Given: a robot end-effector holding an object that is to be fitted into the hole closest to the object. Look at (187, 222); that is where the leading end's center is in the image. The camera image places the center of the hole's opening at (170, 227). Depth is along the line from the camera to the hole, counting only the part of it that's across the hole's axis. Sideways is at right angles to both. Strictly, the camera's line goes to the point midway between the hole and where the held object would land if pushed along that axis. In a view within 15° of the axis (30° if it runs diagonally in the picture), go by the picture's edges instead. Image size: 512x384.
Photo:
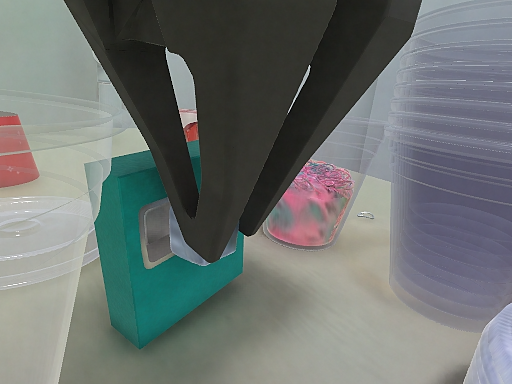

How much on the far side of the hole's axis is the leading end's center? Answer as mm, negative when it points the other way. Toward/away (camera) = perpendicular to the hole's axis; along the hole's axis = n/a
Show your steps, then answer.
Leading end at (187, 222), hole at (170, 227)
Gap along the axis ≈ 2.6 mm
Pushed straight in, it lands at (182, 220)
Its miss has a component of 7.6 px farther from the camera
Scale that way ≈ 1.91 px/mm
Offset = 7.6 / 1.91 = 4.0 mm
=> 4.0
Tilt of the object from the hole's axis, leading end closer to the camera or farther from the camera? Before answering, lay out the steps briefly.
If it were straight, the object would be seen about 48° from end-on
It's seen about 45° from end-on
Its back end leans 48 - 45 = 3° closer to the camera, so its leading end points farther from the camera
=> Farther
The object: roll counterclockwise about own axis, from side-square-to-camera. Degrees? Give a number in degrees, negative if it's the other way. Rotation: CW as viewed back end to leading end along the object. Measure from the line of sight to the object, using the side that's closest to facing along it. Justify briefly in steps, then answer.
Across its leading end, its midline runs from (187, 245) to (188, 199)
Square to the camera, that would run from (178, 245) to (197, 200)
So it's rolled about 29° counterclockwise
=> 29
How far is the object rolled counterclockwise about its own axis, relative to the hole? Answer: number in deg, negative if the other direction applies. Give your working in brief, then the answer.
Across its leading end, its midline runs from (187, 245) to (188, 199)
Matched to the hole, that would run from (189, 243) to (185, 200)
So it's rolled about 8° clockwise
=> -8
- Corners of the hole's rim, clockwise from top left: (142, 211), (191, 193), (193, 241), (148, 265)
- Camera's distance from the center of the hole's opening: 11.9 cm
